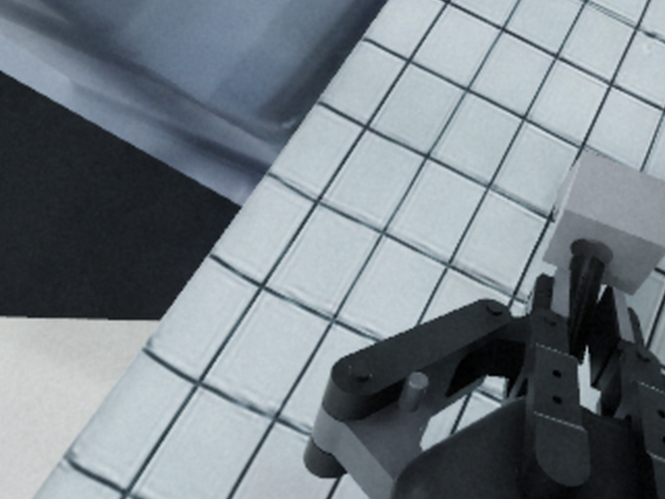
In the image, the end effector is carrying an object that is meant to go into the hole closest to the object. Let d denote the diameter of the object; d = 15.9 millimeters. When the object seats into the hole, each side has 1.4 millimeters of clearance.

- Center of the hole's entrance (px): (591, 252)
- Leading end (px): (587, 263)
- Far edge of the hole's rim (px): (588, 264)
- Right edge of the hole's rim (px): (613, 258)
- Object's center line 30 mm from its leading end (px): (570, 329)
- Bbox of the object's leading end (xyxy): [570, 253, 605, 273]
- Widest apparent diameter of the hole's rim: 44 px
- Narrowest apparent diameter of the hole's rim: 25 px
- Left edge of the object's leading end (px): (570, 258)
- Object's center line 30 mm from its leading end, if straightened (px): (571, 326)
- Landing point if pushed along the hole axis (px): (588, 260)
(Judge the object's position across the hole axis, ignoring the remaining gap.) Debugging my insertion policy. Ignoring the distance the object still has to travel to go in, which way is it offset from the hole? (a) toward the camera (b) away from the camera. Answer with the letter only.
b
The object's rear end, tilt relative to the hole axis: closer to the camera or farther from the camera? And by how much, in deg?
Farther, 6 deg
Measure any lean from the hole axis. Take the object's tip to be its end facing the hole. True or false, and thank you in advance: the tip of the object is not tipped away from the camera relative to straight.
True
